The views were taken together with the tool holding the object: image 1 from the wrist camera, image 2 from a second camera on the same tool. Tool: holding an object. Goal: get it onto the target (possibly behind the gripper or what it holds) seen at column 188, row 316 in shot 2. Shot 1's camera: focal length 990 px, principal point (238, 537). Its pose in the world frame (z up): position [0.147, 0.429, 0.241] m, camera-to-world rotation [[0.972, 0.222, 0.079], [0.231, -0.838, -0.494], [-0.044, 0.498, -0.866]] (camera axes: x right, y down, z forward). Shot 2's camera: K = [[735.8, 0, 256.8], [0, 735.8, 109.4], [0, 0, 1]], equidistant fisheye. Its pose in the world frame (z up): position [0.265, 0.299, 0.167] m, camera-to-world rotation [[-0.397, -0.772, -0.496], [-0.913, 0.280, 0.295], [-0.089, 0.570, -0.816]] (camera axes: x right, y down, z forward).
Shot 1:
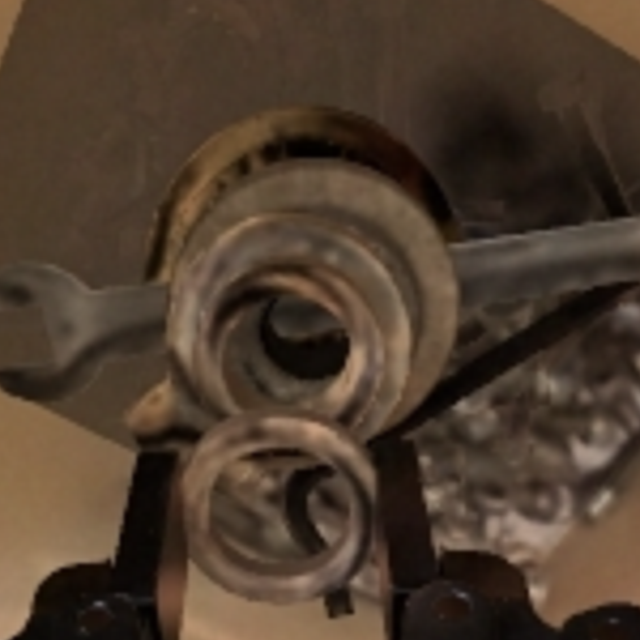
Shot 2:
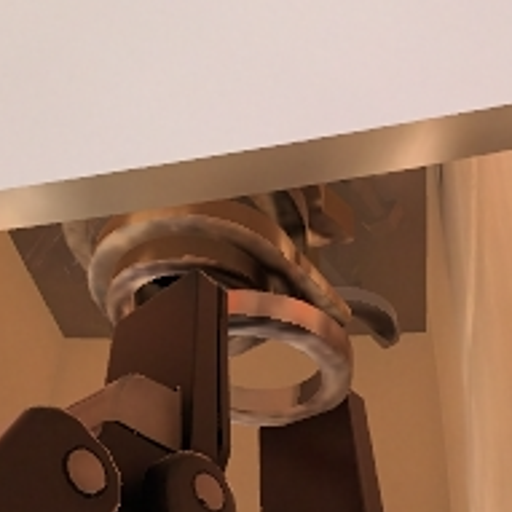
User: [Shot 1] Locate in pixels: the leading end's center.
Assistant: (280, 501)
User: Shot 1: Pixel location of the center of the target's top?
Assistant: (285, 366)
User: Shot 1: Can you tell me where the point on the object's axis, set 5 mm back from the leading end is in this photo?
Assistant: (279, 514)
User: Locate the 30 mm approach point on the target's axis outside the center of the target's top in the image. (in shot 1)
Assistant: (285, 434)
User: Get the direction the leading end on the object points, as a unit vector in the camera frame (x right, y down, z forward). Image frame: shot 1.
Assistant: [0.05, -0.48, 0.88]
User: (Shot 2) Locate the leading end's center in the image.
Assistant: (254, 352)
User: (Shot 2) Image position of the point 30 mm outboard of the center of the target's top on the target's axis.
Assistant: (163, 438)
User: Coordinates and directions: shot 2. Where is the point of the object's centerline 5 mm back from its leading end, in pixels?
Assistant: (251, 375)
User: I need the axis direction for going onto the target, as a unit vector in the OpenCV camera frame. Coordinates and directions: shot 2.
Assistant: [0.09, -0.57, 0.82]
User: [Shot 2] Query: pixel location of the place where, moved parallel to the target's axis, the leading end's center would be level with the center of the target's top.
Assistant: (262, 288)
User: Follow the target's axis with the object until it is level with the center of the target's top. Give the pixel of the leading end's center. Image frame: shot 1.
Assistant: (280, 462)
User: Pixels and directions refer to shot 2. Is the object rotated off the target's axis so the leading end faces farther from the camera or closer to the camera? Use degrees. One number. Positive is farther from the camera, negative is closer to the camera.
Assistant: -1
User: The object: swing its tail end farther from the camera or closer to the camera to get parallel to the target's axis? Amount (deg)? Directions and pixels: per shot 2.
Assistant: closer, 1°
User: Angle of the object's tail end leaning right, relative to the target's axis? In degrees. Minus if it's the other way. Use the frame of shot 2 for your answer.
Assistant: -1
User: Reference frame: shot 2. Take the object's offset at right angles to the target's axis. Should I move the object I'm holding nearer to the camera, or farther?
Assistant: I should move it farther.
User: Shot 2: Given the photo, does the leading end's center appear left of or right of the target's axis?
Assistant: right
